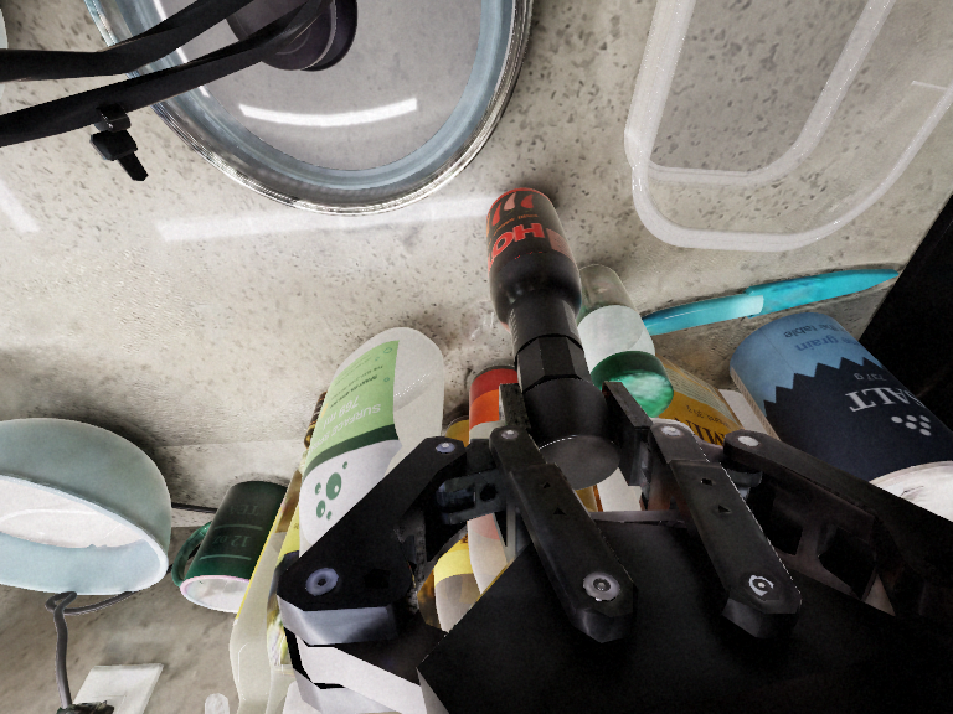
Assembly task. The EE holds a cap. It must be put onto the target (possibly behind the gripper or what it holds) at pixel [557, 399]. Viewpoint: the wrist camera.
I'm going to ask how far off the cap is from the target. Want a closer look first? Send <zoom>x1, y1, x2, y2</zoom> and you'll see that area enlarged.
<zoom>480, 320, 650, 490</zoom>
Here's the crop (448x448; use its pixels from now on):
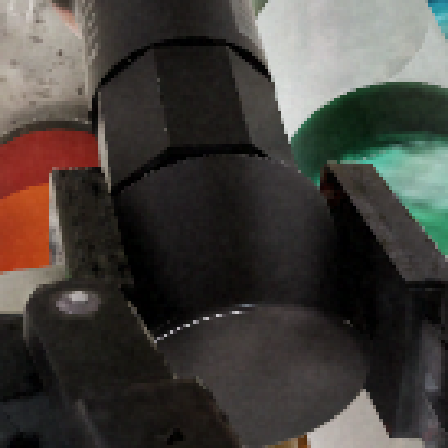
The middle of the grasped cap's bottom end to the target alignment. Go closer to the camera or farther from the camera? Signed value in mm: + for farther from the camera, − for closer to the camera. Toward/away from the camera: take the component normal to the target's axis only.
-1.8
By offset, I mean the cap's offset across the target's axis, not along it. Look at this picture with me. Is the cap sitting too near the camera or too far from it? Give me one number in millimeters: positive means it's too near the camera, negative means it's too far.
-1.8 mm
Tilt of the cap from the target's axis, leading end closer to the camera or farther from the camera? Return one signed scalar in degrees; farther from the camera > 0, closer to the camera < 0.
0.2
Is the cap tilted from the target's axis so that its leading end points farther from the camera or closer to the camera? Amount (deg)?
0.2° farther
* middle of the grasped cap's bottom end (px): (209, 237)
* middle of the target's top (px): (202, 211)
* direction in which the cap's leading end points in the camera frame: [-0.02, -0.66, 0.76]
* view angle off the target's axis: 47.9°
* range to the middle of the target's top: 17.2 cm
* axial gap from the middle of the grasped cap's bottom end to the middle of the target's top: 3.5 mm
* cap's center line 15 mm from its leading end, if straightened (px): (226, 320)
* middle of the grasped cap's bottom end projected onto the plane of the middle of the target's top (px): (205, 219)
